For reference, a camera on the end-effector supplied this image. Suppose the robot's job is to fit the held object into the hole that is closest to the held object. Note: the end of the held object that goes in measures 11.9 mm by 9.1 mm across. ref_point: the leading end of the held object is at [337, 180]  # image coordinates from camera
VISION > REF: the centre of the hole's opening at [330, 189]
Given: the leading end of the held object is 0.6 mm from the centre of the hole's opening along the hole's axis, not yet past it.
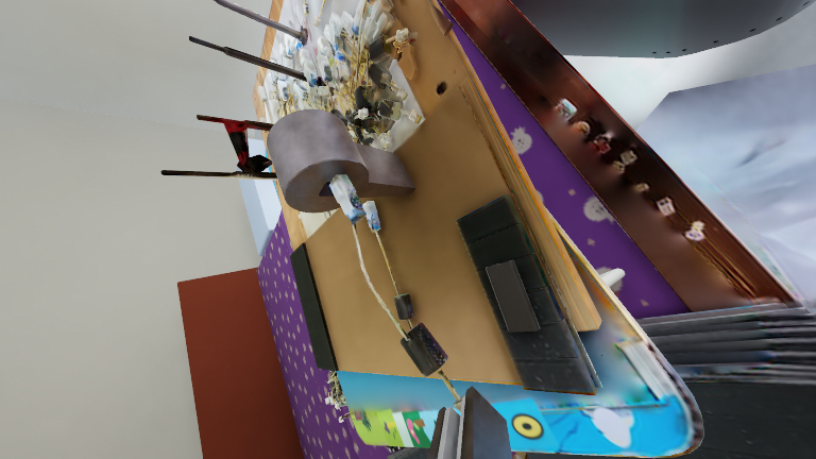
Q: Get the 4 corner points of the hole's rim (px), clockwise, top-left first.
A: [325, 181], [342, 182], [333, 196], [317, 196]

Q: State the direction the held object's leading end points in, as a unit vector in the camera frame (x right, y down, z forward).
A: [-0.51, -0.82, 0.26]

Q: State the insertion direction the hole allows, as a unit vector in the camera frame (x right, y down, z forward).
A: [-0.43, -0.85, 0.31]

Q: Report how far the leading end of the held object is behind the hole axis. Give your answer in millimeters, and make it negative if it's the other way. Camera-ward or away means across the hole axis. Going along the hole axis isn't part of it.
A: -7.7

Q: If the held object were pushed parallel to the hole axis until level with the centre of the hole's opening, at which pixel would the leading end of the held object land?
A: [337, 179]

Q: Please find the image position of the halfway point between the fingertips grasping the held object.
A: [471, 416]

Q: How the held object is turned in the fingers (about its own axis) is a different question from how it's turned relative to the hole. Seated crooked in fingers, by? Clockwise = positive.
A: -18°

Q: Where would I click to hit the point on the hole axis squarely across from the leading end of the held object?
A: [330, 190]

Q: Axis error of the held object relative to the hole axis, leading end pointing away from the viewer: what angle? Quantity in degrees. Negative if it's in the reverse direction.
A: -2

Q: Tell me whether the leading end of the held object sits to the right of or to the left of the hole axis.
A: Right

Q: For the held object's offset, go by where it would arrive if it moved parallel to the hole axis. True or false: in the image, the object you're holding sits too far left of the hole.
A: False

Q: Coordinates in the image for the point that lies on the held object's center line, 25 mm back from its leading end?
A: [356, 212]

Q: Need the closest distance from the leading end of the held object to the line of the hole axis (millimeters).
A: 10.0
